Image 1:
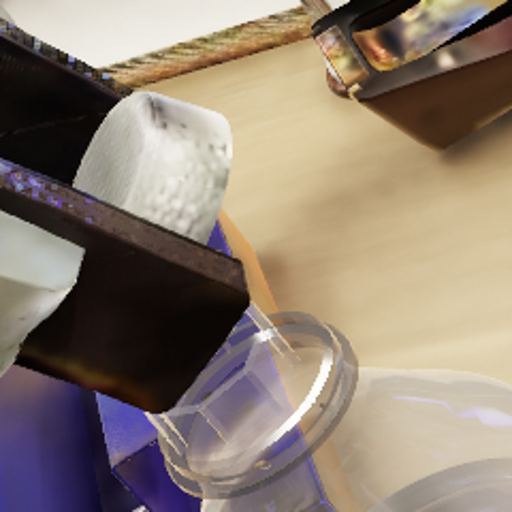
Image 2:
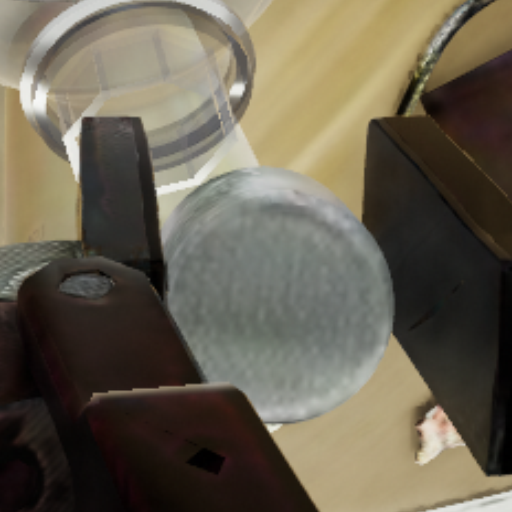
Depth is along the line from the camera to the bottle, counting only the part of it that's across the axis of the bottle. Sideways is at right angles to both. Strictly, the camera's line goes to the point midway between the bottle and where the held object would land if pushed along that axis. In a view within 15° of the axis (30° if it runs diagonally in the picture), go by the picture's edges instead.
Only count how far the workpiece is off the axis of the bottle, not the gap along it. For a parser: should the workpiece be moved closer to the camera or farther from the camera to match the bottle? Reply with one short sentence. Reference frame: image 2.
It should be moved closer to the camera.

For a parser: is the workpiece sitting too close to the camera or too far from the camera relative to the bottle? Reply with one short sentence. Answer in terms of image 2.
It is too far from the camera.

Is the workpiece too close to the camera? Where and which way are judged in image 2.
No.

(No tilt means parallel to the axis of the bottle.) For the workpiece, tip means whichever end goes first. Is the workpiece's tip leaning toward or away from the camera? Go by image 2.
It's leaning away from the camera.

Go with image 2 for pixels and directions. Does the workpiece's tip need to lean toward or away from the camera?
It needs to lean toward the camera.

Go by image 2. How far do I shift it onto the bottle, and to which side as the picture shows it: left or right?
8 mm to the left
